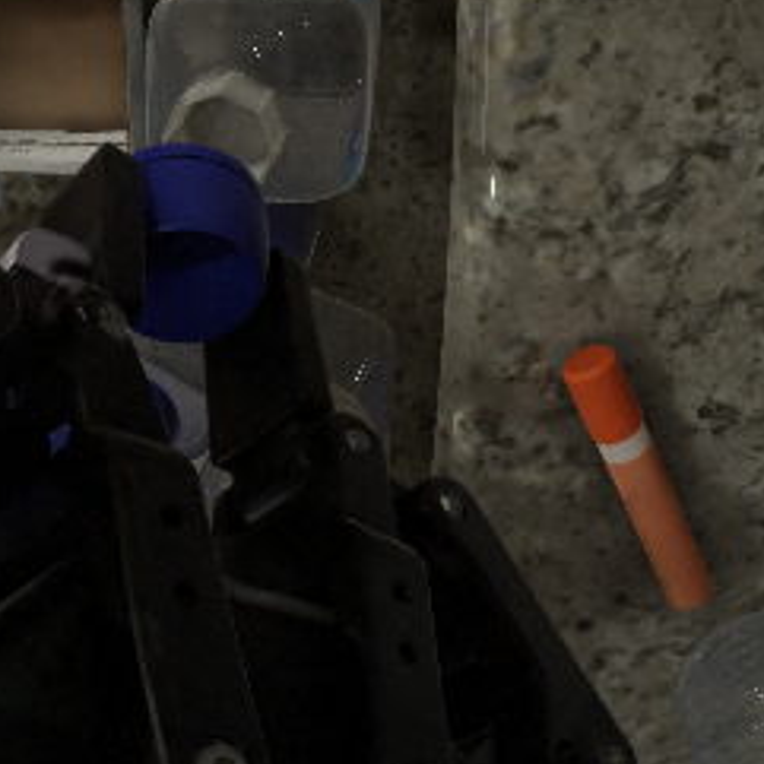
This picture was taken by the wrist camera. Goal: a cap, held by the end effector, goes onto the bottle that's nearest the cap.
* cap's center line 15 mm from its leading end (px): [181, 264]
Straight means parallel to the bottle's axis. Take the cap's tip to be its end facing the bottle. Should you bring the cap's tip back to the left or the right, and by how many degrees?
The right, 15.1°
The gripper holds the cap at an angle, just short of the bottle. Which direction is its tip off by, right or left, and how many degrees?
Left, 15.1 degrees
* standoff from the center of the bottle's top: 36.5 mm
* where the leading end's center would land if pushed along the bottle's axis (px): [217, 155]
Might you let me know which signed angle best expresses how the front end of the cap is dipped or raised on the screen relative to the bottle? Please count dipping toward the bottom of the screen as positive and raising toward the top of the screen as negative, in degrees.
-15.7°
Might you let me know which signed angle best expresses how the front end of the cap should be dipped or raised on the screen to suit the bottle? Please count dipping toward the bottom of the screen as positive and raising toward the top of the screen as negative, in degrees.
+15.7°
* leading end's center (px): [178, 212]
